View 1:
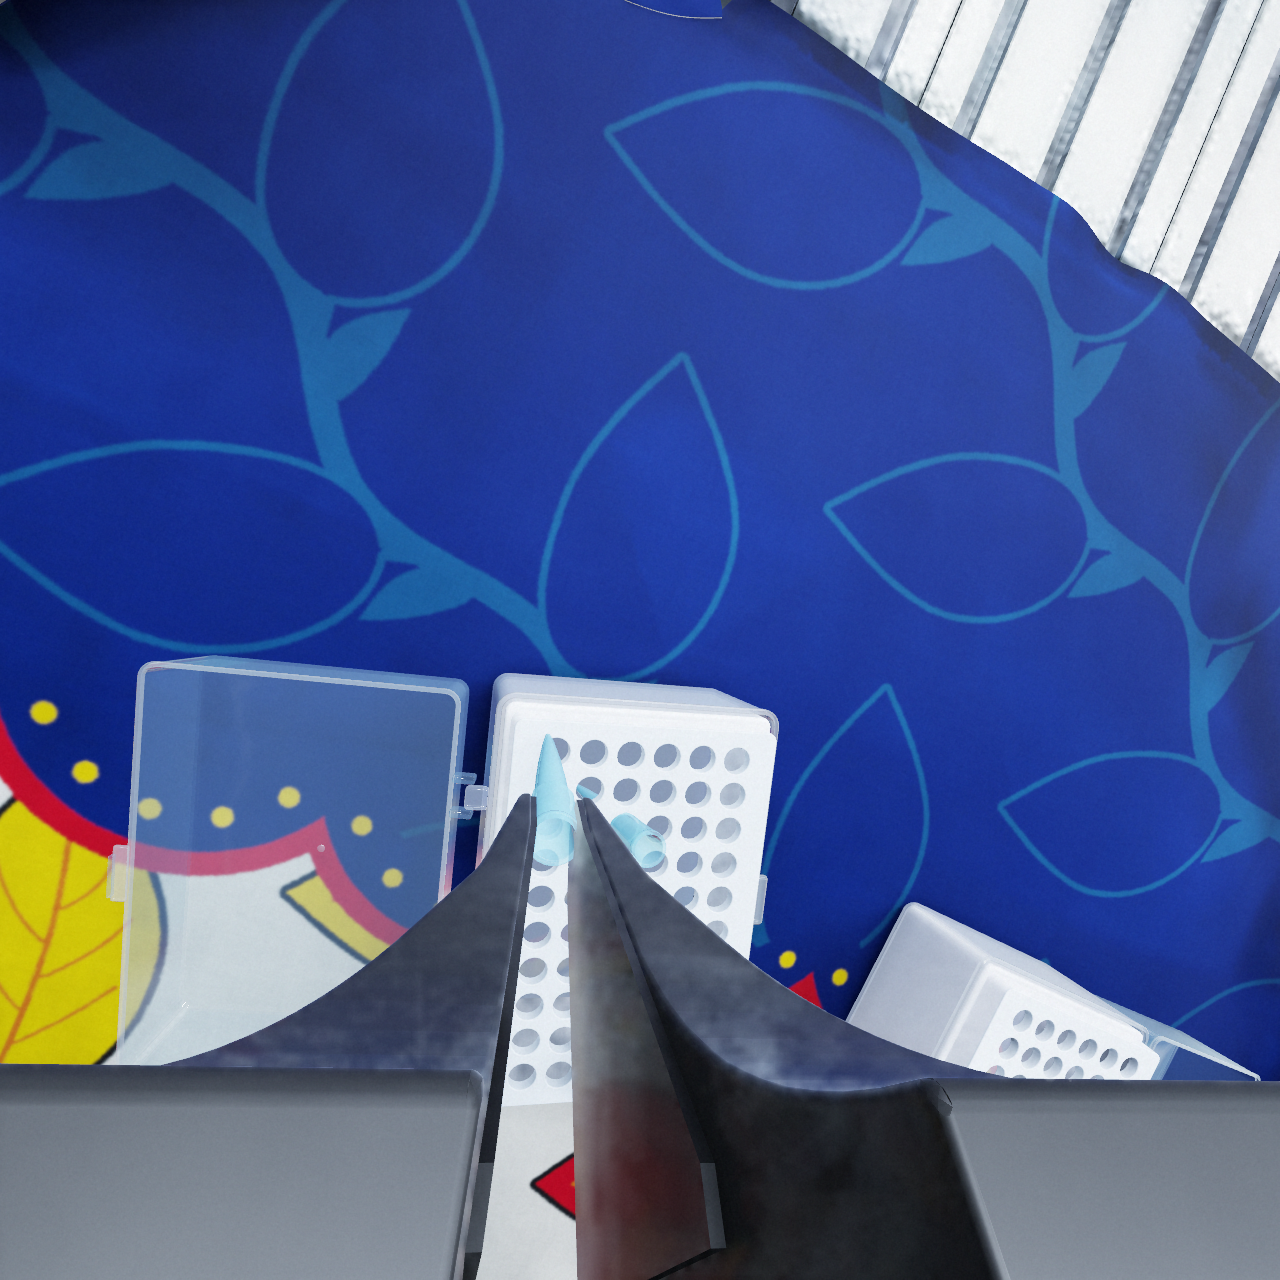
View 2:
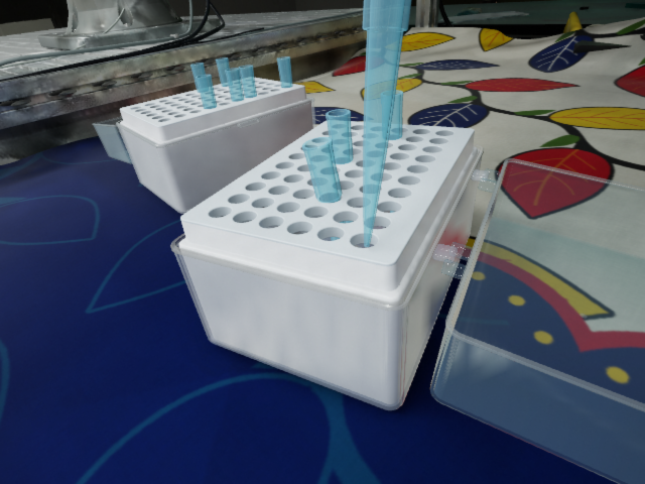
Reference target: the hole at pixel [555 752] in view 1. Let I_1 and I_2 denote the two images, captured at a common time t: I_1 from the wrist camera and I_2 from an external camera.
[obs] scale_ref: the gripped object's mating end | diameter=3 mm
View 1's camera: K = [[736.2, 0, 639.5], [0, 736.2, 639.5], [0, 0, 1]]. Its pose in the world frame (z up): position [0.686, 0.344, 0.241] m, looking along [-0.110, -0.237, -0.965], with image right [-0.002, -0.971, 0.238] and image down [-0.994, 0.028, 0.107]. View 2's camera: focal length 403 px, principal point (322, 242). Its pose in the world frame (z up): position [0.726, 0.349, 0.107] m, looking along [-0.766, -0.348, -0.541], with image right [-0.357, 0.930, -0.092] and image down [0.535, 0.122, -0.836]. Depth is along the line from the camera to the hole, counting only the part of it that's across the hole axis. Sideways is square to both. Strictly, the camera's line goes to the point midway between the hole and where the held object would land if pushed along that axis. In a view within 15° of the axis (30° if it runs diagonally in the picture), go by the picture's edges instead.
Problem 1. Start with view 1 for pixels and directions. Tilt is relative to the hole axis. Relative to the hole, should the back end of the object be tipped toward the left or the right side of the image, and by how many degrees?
Toward the right side, 6 degrees
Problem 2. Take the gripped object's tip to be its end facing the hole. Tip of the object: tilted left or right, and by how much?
Right by 6°
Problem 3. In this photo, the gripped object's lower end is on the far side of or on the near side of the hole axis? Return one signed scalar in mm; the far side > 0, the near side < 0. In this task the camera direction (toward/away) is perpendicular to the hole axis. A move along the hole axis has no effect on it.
-5.5
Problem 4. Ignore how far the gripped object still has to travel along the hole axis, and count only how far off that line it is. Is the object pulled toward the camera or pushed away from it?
pulled
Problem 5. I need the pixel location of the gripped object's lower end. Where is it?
(547, 736)
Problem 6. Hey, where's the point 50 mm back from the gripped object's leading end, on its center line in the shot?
(551, 798)
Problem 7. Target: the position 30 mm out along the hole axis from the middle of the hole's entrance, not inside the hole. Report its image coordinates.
(572, 784)
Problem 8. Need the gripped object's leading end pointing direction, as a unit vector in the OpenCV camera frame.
[-0.14, -0.12, 0.98]
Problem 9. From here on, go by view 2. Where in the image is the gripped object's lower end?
(366, 245)
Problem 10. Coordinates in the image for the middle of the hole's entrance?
(364, 239)
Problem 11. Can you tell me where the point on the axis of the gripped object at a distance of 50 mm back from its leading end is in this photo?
(384, 40)
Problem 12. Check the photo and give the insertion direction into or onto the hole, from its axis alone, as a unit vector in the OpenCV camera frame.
[0.09, 0.84, 0.54]
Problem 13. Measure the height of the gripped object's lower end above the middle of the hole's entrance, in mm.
1.6 mm
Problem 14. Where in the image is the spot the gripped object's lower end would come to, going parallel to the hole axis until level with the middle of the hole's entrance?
(367, 250)
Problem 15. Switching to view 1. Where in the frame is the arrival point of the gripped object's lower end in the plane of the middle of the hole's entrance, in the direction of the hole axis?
(547, 734)
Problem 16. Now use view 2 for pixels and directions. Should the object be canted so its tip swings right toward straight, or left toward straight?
Right
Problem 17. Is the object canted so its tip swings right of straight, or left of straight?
Left
